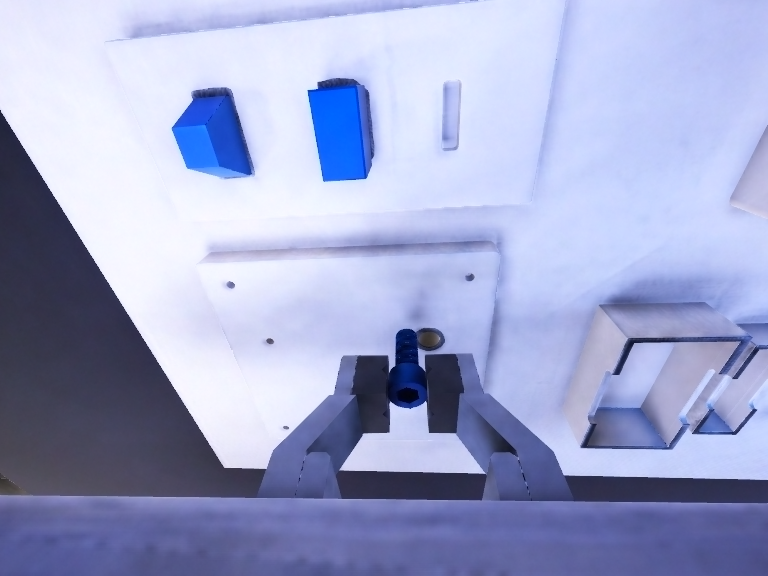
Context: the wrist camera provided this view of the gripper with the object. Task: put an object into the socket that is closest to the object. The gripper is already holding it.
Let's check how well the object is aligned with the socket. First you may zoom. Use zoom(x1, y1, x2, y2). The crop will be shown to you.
zoom(350, 250, 510, 410)
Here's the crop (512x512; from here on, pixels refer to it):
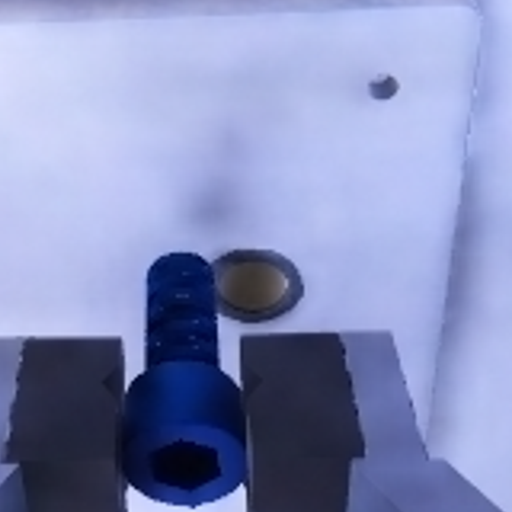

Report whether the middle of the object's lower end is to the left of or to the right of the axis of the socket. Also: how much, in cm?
0.9 cm left

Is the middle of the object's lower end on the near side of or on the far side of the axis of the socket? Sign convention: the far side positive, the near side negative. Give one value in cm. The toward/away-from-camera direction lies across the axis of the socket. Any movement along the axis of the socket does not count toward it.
-0.9

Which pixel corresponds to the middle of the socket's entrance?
(253, 287)

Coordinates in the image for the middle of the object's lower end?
(179, 274)

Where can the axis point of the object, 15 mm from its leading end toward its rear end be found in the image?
(182, 367)

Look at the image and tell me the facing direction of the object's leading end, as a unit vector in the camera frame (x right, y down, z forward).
[0.04, -0.53, 0.85]

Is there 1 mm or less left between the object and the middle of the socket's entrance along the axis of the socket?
no

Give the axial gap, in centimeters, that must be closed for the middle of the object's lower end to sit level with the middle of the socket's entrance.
0.7 cm

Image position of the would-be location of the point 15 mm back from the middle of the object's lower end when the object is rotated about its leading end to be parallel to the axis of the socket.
(179, 368)

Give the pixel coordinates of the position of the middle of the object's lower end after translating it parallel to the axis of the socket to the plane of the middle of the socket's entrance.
(180, 237)
